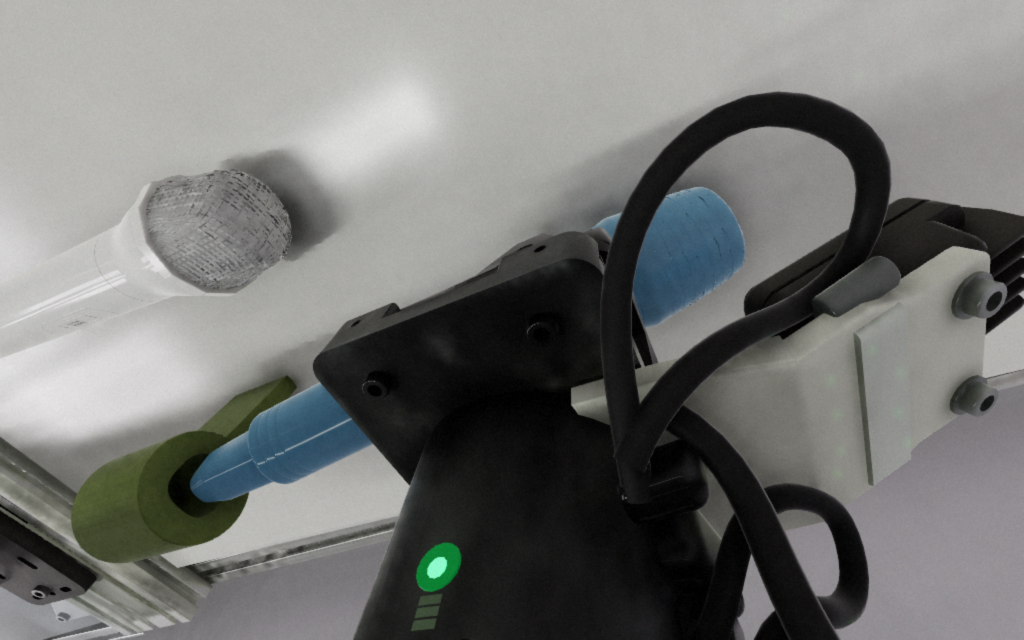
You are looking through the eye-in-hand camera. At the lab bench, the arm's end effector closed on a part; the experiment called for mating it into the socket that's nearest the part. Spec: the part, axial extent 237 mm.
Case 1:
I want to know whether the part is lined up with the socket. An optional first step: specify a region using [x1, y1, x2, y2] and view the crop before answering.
[120, 320, 370, 570]
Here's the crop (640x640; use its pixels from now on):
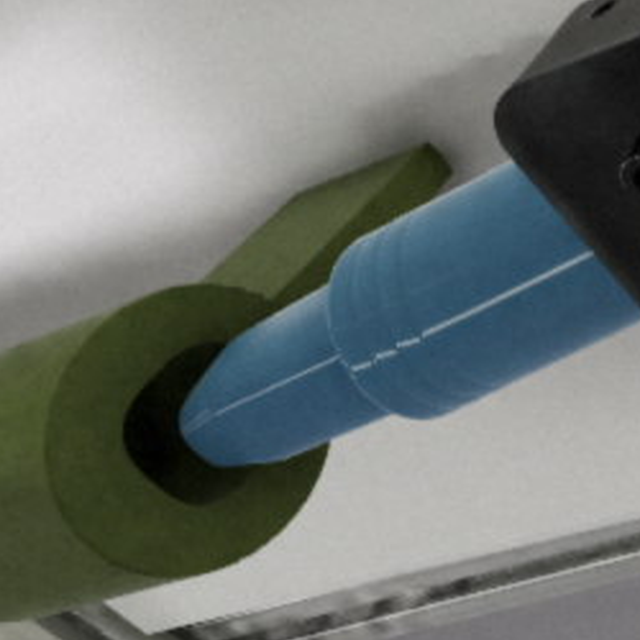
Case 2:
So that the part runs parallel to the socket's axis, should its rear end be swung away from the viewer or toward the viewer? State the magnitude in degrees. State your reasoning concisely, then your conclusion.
If it were straight, the part would be seen about 35° from end-on
It's seen about 47° from end-on
Its rear end leans 47 - 35 = 12° away from the viewer, so its leading end points toward the viewer
=> toward, 12°
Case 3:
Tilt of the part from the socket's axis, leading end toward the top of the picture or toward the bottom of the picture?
down
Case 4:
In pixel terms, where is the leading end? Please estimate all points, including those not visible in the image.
(222,416)
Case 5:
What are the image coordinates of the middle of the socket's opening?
(207,421)
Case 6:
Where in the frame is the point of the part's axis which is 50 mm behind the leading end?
(477,290)
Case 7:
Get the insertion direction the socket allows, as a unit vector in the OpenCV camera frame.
[-0.90, 0.33, 0.29]
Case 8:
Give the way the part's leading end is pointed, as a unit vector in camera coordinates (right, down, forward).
[-0.89, 0.44, 0.08]
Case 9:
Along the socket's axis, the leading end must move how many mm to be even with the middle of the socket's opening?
3.5 mm
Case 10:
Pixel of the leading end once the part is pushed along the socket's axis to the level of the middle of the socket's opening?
(207,420)
